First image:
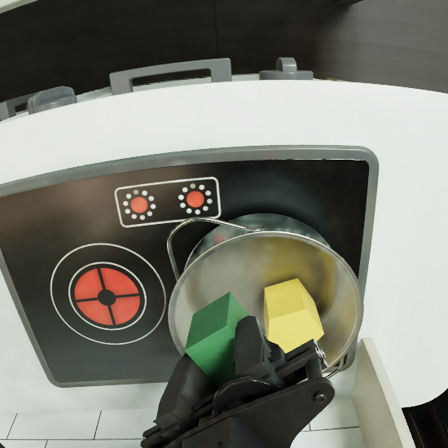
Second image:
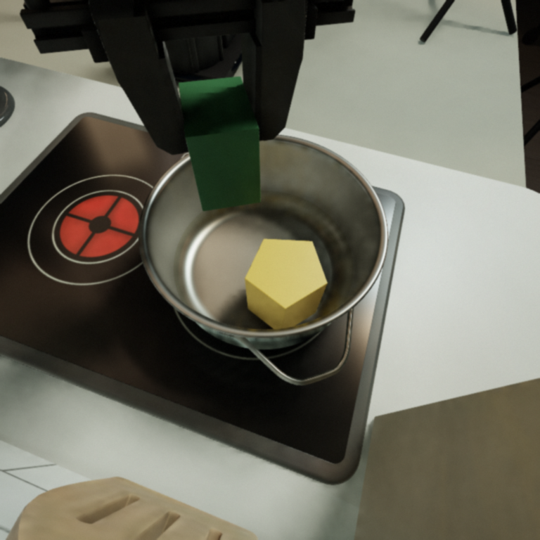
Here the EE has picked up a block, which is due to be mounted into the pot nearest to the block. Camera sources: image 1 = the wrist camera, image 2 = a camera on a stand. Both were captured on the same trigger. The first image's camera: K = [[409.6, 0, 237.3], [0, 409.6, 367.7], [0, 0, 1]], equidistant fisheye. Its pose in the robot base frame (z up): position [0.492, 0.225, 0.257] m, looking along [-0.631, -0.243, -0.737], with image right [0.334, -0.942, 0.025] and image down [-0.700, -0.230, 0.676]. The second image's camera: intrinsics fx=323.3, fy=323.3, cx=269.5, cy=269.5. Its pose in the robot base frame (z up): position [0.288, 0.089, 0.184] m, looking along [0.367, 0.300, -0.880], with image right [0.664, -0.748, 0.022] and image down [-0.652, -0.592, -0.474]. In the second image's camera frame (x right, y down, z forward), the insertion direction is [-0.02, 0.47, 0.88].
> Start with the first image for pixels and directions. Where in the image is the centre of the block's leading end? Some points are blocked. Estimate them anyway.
(231, 327)

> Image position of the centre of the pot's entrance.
(267, 322)

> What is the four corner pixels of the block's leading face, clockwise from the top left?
(192, 314), (230, 291), (268, 340), (231, 360)

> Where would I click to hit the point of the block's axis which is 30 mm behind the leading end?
(228, 358)

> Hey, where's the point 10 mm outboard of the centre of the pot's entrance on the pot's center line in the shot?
(268, 332)

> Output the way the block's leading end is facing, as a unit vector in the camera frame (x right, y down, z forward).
[0.03, -0.61, 0.79]

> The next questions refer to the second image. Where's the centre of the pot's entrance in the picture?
(264, 217)

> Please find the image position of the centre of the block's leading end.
(225, 178)

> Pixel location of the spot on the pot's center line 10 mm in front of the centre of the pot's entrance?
(264, 204)

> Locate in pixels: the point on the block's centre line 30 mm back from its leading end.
(217, 118)

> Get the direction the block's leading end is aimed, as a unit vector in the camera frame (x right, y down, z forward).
[-0.01, 0.56, 0.83]

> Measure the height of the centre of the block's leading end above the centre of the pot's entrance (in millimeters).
11.9 mm

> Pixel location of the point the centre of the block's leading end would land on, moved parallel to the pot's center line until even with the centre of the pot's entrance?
(228, 195)

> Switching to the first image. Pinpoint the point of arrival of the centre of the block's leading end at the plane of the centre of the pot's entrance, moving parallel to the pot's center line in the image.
(230, 315)

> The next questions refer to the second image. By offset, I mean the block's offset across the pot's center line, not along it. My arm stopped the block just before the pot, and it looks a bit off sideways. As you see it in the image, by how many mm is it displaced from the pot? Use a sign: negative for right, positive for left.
+17.1 mm

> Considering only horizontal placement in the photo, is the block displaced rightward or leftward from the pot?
It's displaced leftward.

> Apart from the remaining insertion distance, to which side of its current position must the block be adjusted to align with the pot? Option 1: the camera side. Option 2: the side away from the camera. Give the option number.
1

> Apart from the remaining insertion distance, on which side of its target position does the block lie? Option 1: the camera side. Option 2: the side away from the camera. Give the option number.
2

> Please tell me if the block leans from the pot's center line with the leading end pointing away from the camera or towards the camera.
towards

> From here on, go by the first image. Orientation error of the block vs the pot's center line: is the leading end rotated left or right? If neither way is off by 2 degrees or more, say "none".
right
